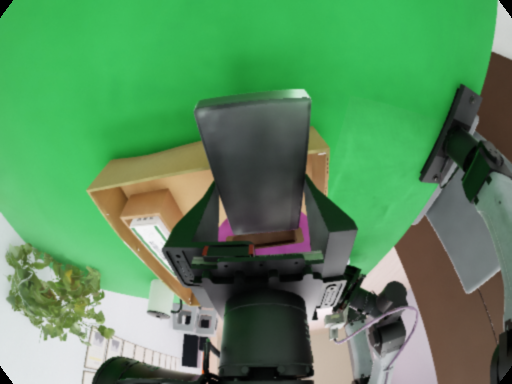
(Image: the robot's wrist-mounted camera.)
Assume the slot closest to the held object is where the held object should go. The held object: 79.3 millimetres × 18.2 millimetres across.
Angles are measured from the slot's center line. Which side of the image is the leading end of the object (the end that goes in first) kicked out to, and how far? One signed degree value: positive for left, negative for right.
2°
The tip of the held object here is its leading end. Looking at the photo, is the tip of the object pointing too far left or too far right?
It's pointing too far left.
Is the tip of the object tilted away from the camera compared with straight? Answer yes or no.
yes
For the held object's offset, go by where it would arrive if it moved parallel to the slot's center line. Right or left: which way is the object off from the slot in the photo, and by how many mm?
Right, 5 mm
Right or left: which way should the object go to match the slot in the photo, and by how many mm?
Left, 5 mm
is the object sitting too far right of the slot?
yes
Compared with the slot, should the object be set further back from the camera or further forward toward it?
Further forward
